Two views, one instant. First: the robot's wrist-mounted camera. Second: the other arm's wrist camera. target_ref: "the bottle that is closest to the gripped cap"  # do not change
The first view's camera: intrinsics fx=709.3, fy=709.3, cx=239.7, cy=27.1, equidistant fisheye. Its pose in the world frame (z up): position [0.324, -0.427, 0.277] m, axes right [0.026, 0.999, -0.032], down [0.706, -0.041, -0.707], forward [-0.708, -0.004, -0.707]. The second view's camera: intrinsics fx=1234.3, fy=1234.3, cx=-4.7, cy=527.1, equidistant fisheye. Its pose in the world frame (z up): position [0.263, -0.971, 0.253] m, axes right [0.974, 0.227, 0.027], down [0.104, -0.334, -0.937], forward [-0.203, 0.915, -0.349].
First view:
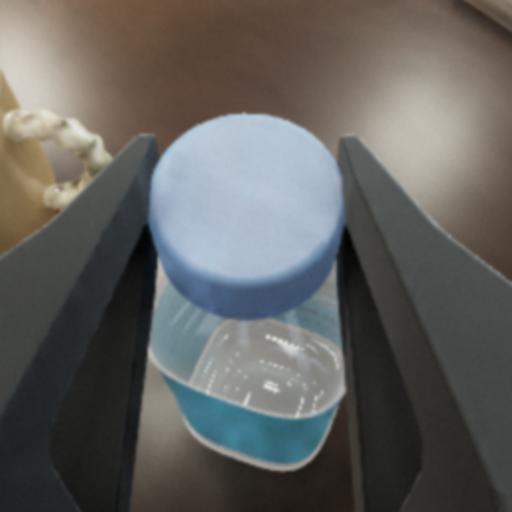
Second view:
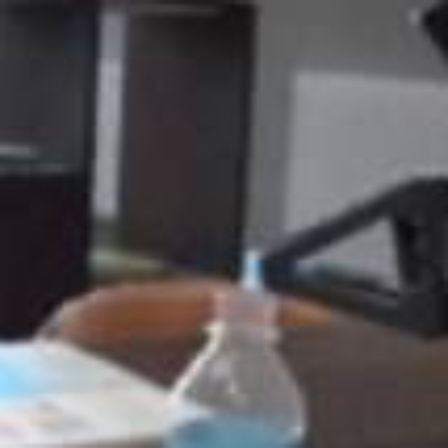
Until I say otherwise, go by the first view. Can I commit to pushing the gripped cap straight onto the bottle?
No. Swing the gripped cap's top 4.4° farther from the camera, pivoting on its lower end. Move the gripped cap 3 mm right and 14 mm farther from the camera. Then guide it straight on.
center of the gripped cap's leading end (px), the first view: [247, 235]
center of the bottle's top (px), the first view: [263, 174]
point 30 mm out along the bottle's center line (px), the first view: [262, 65]
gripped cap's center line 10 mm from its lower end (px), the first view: [246, 210]
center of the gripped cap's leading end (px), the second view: [278, 292]
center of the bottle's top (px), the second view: [246, 295]
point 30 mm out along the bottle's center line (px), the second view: [250, 228]
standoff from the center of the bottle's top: 3 mm
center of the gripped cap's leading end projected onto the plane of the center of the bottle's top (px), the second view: [278, 299]
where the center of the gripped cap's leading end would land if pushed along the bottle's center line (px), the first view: [248, 243]
